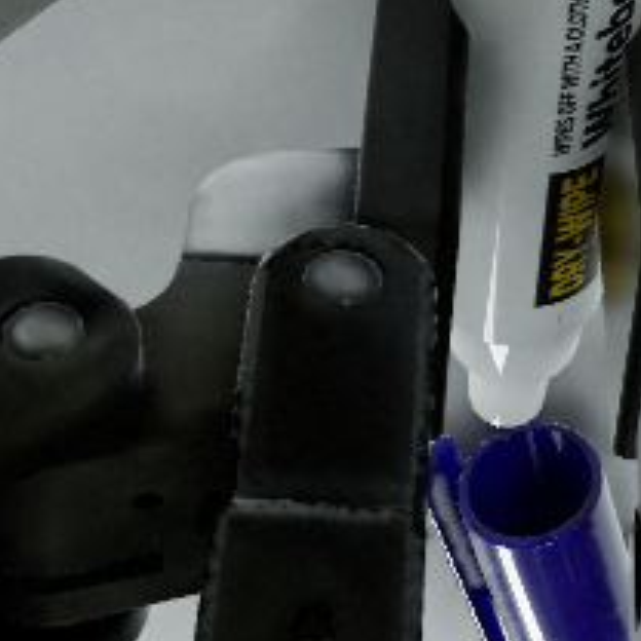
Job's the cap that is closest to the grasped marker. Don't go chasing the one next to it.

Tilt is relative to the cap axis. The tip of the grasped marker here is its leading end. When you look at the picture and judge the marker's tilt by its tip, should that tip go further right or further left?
The tip should go further right.
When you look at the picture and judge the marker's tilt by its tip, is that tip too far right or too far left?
The tip is too far left.
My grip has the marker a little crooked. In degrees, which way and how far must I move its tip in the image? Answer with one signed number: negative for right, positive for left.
-12°
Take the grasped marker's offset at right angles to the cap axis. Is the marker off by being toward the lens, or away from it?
Toward the lens, 2.9 mm.
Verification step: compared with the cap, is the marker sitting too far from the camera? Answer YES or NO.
NO
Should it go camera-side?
No.
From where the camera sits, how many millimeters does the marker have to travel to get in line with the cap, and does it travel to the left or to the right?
0.9 mm, to the right
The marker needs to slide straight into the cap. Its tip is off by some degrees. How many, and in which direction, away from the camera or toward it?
11 degrees, away from the camera.
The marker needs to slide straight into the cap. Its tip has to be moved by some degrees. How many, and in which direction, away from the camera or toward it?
11 degrees, toward the camera.
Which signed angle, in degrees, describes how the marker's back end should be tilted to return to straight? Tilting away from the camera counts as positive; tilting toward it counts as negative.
+11°
